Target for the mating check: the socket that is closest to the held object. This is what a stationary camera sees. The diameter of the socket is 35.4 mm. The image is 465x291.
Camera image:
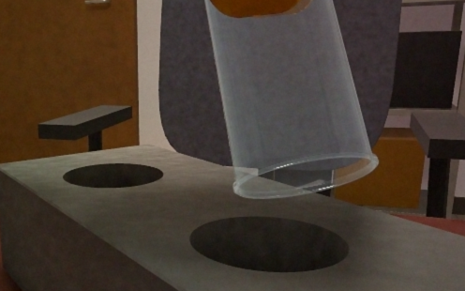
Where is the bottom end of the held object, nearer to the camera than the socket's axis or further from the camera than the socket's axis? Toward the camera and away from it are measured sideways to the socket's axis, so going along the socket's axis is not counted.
Further
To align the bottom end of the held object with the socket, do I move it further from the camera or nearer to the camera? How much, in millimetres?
5 mm nearer
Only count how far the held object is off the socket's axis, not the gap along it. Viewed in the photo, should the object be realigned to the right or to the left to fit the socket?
Left
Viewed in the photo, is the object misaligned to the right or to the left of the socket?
Right
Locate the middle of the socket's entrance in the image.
(266, 240)
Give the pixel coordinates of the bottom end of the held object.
(303, 177)
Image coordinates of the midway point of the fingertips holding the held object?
(264, 13)
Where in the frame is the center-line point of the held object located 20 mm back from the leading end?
(284, 91)
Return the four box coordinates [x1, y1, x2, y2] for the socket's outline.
[189, 216, 349, 272]
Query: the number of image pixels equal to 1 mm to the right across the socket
4.5
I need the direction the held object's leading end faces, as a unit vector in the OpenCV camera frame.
[0.27, 0.95, 0.18]
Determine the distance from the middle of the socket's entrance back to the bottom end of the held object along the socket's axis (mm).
14
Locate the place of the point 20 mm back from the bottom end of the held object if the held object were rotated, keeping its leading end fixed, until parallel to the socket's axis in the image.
(309, 88)
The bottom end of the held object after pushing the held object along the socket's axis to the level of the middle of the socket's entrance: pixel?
(298, 236)
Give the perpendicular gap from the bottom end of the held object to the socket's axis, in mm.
9
